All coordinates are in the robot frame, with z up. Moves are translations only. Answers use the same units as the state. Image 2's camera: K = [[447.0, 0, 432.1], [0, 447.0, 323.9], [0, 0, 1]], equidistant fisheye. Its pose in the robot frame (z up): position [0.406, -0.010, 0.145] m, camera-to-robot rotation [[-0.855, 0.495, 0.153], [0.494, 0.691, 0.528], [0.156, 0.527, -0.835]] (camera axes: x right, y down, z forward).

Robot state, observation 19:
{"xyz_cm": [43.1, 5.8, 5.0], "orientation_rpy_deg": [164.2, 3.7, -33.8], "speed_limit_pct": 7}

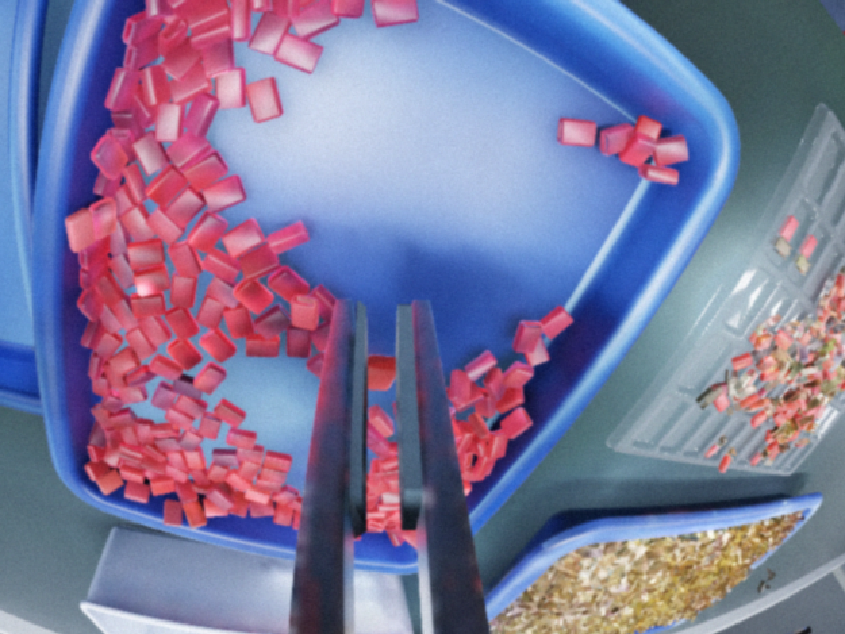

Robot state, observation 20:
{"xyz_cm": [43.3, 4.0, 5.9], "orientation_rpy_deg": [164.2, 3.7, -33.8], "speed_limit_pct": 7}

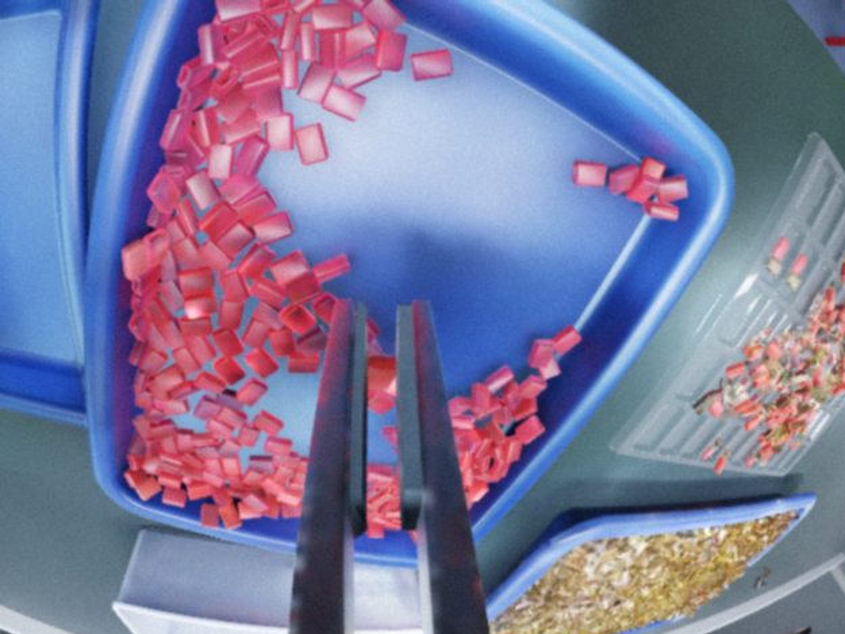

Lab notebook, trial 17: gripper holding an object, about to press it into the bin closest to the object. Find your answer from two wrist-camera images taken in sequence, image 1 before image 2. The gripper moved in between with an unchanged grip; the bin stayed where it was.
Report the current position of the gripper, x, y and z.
[43.3, 4.0, 5.9]
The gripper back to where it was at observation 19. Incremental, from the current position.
[-0.2, 1.8, -0.9]
